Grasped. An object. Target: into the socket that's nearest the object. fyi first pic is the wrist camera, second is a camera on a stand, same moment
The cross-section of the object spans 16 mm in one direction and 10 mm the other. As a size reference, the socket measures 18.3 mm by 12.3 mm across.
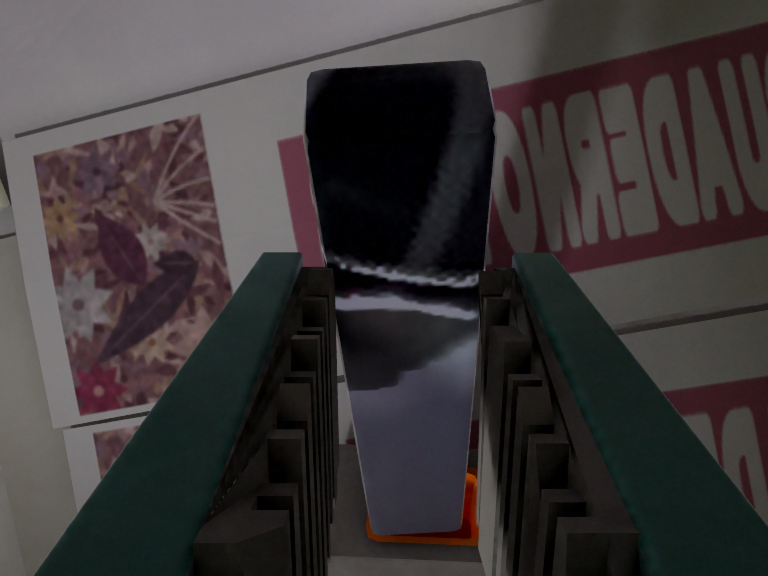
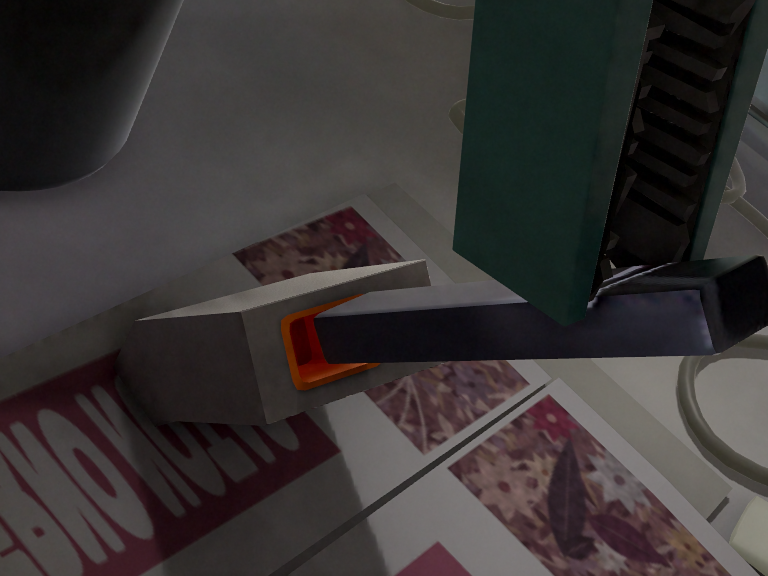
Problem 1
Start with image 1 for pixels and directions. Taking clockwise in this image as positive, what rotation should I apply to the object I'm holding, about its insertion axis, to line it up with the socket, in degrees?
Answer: +5°
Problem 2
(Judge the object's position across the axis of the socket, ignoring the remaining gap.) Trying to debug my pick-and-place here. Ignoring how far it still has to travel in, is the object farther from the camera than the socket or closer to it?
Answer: Closer
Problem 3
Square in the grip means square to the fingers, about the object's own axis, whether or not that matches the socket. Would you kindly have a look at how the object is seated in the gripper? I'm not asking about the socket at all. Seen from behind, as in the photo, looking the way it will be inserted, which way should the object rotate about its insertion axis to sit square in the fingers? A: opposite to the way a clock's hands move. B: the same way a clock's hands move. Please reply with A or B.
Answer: B
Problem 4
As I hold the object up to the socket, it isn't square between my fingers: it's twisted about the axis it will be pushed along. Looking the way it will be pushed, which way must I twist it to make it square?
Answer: Clockwise
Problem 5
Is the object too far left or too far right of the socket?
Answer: left
